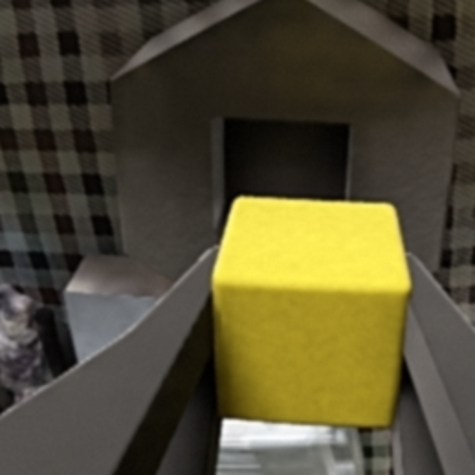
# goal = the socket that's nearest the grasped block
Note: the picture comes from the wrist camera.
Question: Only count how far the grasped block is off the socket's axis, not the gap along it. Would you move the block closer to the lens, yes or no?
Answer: No
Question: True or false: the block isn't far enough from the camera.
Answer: True
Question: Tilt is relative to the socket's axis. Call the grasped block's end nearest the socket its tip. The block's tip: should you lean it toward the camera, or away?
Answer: toward
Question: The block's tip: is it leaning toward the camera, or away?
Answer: away
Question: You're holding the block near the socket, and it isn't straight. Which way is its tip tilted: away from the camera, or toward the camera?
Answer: away
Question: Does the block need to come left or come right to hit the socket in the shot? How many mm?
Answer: Left, 8.0 mm
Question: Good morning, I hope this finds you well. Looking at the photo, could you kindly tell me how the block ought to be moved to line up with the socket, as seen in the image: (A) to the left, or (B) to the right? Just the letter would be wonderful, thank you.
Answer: A
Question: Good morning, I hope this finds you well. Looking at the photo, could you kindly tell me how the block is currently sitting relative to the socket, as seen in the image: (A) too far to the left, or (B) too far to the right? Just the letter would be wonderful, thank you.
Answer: B
